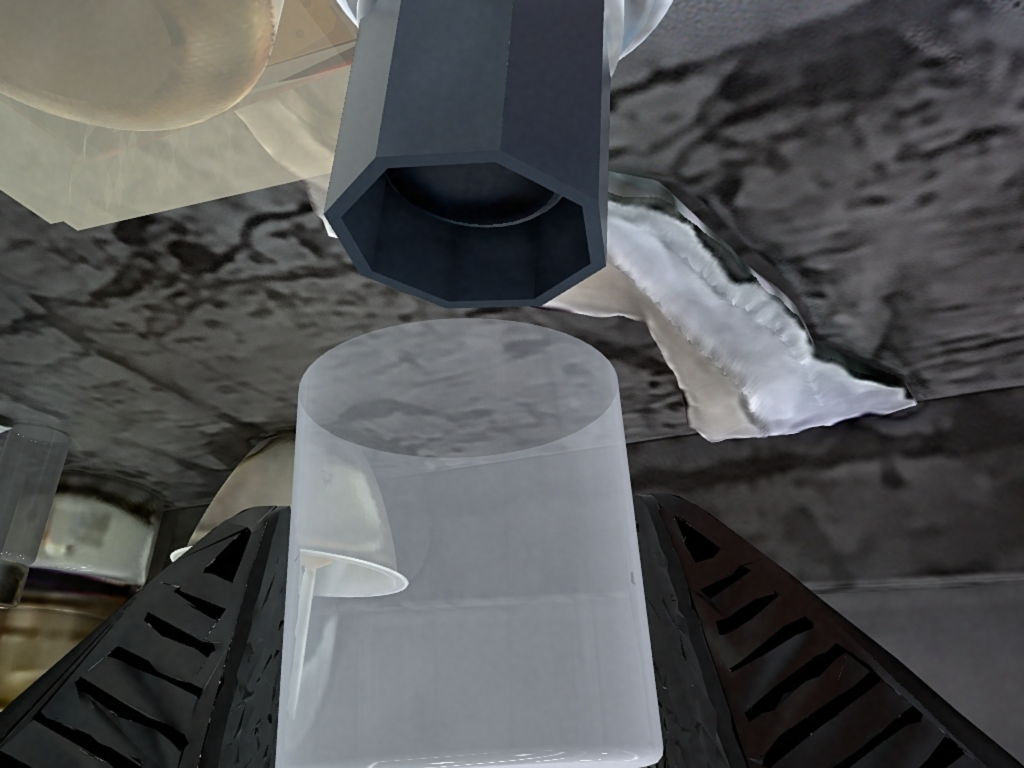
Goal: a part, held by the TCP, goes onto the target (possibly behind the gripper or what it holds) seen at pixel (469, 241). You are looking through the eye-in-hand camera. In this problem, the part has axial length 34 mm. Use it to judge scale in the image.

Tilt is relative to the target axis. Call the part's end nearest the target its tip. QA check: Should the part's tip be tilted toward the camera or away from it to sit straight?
The tip should be tilted 2.7° toward the camera.
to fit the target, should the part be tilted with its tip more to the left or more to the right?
right
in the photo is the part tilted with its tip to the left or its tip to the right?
left
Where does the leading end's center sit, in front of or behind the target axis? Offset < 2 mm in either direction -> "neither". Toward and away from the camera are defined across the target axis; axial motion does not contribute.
Behind
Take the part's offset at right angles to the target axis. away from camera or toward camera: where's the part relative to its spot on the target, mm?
away from camera, 12.7 mm
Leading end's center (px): [460, 399]
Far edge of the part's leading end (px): [455, 457]
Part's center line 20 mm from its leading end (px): [467, 601]
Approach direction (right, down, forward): [0.07, -0.91, 0.41]
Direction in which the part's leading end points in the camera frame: [-0.06, -0.89, 0.44]
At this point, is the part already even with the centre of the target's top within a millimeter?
No
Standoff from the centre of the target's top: 10.3 mm
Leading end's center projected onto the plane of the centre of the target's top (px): [469, 309]
